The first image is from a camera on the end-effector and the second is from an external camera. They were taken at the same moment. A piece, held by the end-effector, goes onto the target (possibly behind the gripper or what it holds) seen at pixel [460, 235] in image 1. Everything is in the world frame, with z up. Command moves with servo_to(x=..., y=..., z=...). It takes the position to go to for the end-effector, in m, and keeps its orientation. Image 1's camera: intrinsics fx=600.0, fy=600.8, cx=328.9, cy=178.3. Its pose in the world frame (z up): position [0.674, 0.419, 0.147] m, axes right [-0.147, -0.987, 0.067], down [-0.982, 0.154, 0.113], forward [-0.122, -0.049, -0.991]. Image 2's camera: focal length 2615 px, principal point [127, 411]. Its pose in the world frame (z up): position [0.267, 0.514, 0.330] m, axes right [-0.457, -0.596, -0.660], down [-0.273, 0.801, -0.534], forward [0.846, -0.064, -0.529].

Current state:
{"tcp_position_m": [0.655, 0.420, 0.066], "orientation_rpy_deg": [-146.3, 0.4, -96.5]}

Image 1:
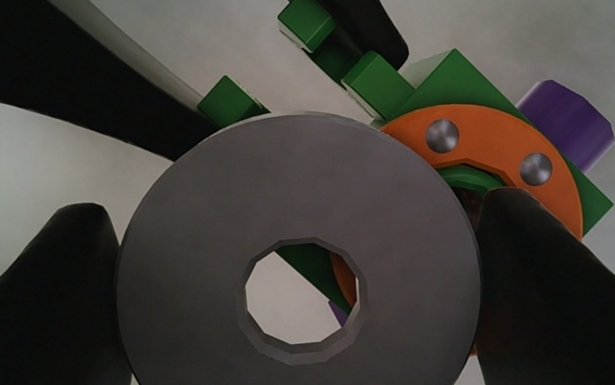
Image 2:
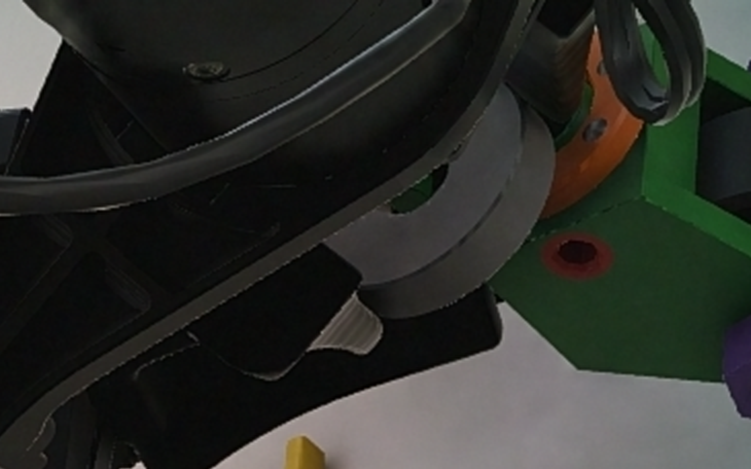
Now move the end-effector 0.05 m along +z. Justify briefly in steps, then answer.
Now at [0.655, 0.420, 0.066]
Move by [0.000, 0.000, 0.050]
x: 0.655 + 0.000 = 0.655
y: 0.420 + 0.000 = 0.420
z: 0.066 + 0.050 = 0.116
=> servo_to(x=0.655, y=0.420, z=0.116)
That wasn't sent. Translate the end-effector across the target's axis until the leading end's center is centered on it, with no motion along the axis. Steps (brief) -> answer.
Now at [0.655, 0.420, 0.066]
Move by [0.001, -0.025, 0.000]
x: 0.655 + 0.001 = 0.656
y: 0.420 - 0.025 = 0.395
z: 0.066 + 0.000 = 0.066
=> servo_to(x=0.656, y=0.395, z=0.066)
